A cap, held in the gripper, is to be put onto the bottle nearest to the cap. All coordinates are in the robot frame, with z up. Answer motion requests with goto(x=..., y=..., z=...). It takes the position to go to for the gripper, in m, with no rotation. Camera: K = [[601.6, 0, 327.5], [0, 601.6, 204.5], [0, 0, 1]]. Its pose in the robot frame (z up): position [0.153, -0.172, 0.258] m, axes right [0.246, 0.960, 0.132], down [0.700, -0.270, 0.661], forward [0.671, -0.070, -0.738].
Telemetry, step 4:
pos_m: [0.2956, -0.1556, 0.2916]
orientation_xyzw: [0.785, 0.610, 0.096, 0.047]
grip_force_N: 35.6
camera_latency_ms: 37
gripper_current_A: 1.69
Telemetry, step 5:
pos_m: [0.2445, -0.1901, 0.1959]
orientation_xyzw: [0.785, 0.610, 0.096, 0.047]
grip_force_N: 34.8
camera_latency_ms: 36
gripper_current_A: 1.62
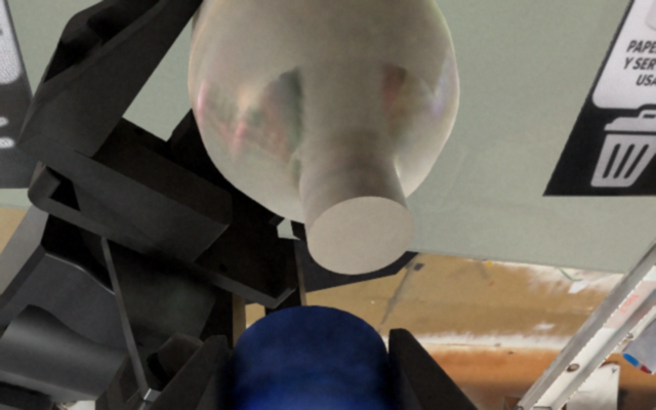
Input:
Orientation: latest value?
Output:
[0.785, 0.610, 0.096, 0.047]
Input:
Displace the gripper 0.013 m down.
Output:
goto(x=0.2445, y=-0.1901, z=0.1829)
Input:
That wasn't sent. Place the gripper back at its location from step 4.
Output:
goto(x=0.2956, y=-0.1556, z=0.2916)
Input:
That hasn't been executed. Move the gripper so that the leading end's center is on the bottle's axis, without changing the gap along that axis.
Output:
goto(x=0.2493, y=-0.1758, z=0.1959)
